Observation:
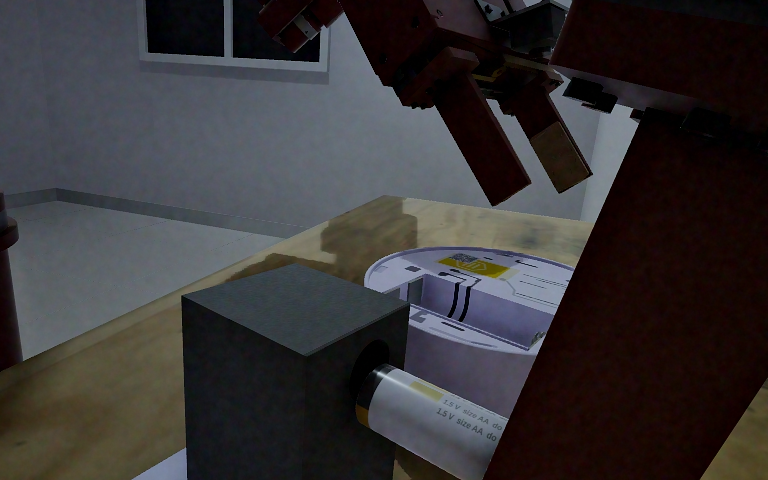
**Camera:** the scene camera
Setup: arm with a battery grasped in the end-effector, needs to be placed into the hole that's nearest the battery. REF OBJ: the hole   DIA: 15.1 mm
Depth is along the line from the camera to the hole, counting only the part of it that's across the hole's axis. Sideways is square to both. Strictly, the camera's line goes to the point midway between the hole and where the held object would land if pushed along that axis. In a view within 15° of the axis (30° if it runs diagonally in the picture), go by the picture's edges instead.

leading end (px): (373, 392)
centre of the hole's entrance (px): (370, 370)
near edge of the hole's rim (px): (355, 362)
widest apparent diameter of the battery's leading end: 65 px
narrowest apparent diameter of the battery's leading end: 29 px
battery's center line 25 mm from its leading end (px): (474, 444)
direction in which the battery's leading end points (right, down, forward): [-0.81, -0.24, 0.53]
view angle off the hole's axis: 60°
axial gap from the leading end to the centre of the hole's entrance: 3.0 mm
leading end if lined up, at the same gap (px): (380, 375)
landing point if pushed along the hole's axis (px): (363, 387)

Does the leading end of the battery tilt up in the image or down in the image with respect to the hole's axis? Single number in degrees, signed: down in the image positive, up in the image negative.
-1

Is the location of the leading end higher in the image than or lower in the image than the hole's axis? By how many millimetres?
lower, 4.0 mm

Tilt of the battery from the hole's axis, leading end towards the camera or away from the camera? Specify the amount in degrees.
towards, 1°
